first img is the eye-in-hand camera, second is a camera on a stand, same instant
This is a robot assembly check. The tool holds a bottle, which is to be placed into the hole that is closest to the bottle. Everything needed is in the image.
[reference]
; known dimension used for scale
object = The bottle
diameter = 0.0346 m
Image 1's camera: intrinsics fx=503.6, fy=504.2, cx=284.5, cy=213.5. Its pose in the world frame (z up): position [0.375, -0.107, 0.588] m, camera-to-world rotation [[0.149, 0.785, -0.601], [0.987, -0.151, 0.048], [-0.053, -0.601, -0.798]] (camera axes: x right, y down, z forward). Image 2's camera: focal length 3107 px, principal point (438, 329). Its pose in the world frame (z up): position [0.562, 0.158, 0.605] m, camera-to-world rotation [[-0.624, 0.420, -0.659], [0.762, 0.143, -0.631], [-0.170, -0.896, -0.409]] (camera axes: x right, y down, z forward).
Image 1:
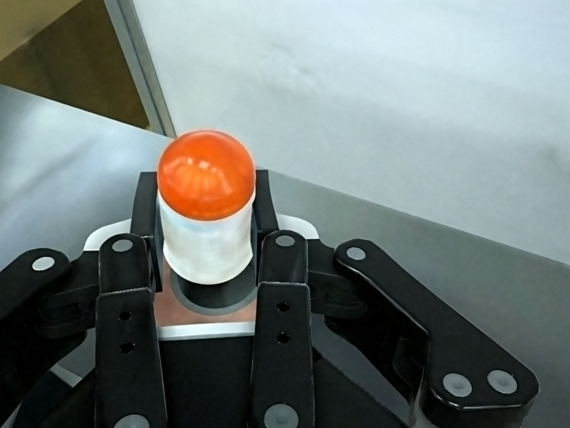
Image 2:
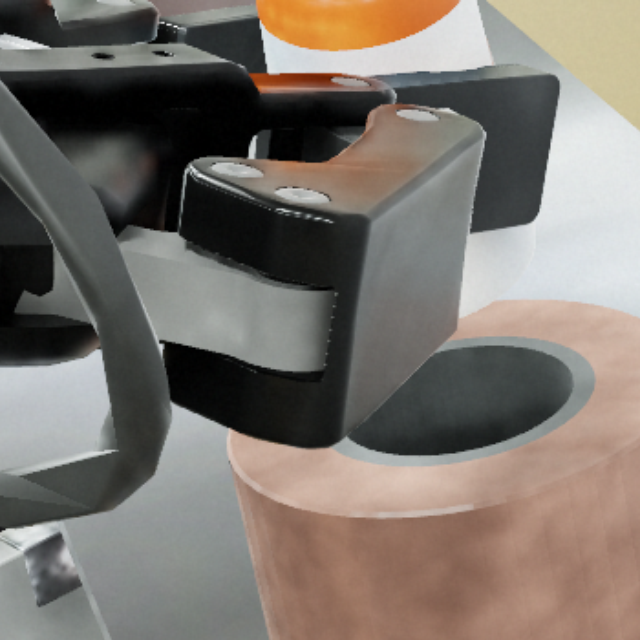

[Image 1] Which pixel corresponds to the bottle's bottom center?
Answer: (209, 243)
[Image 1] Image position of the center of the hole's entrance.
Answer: (219, 270)
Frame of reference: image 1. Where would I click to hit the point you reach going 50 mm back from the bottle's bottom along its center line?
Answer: (206, 170)
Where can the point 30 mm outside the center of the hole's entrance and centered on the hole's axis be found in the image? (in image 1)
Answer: (206, 228)
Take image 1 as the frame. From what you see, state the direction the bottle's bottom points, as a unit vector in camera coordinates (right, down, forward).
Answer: [-0.11, 0.48, 0.87]
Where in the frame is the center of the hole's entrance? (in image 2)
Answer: (455, 398)
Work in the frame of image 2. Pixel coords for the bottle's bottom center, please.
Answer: (419, 262)
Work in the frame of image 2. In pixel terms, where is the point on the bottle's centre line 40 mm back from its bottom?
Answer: (371, 28)
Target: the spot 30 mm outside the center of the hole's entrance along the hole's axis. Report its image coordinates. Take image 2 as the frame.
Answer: (420, 213)
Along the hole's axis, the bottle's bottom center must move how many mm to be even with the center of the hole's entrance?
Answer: 23.2 mm
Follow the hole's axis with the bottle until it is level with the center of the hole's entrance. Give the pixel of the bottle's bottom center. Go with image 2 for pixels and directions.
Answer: (447, 404)
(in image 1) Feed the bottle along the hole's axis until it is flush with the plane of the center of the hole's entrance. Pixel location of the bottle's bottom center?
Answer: (219, 274)
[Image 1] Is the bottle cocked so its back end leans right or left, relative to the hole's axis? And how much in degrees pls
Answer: Right, 6 deg
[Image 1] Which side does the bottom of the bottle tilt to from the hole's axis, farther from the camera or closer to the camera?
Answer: Farther
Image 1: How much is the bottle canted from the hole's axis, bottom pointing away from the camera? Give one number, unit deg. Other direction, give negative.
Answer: 11
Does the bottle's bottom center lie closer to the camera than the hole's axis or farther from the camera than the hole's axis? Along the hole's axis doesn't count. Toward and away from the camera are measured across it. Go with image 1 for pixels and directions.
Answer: Closer
